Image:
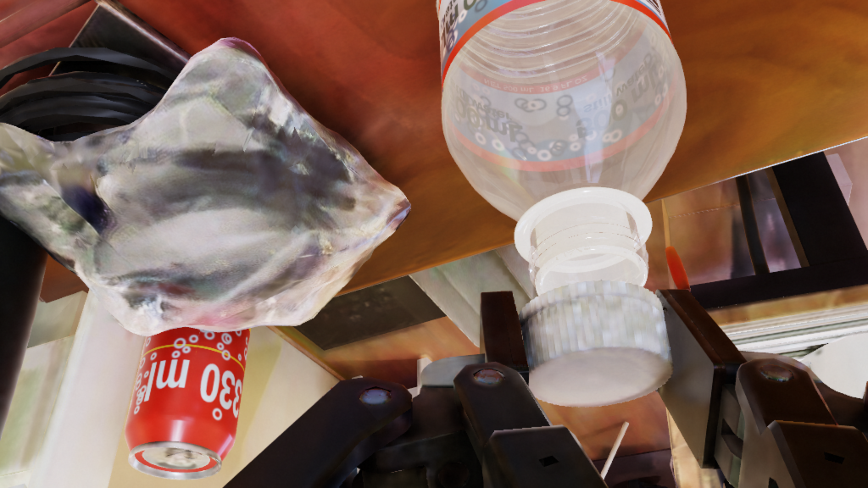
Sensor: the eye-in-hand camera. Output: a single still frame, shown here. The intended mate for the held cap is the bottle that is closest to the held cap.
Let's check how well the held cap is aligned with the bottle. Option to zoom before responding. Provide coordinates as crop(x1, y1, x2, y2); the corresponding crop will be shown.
crop(440, 190, 690, 440)
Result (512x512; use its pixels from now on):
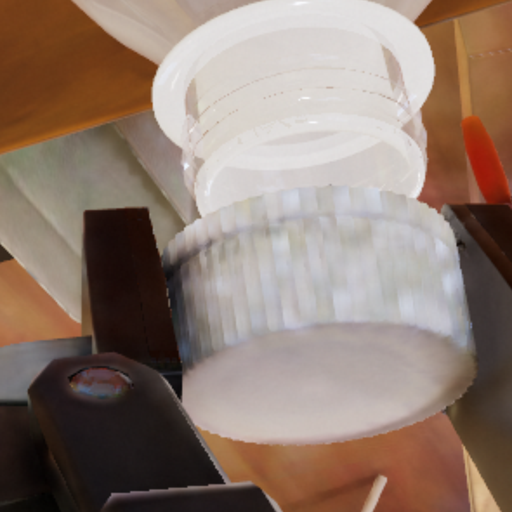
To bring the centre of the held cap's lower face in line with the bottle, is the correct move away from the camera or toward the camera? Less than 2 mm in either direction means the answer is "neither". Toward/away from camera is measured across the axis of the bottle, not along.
away
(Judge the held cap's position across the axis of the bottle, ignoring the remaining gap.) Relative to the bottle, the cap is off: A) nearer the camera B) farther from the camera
A
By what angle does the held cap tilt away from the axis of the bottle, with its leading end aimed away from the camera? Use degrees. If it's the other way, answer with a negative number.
-2
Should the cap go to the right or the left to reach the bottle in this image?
The right
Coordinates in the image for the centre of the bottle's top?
(309, 190)
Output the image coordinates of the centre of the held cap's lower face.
(303, 259)
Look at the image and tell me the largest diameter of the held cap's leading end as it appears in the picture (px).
300 px
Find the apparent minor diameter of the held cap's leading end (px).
139 px
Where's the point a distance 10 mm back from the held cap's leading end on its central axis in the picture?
(317, 347)
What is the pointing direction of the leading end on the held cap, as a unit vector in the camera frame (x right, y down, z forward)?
[-0.03, -0.82, 0.57]
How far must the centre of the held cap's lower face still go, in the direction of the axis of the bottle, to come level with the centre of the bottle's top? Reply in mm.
11.4 mm
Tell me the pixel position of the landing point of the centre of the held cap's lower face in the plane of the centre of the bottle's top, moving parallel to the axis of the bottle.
(288, 167)
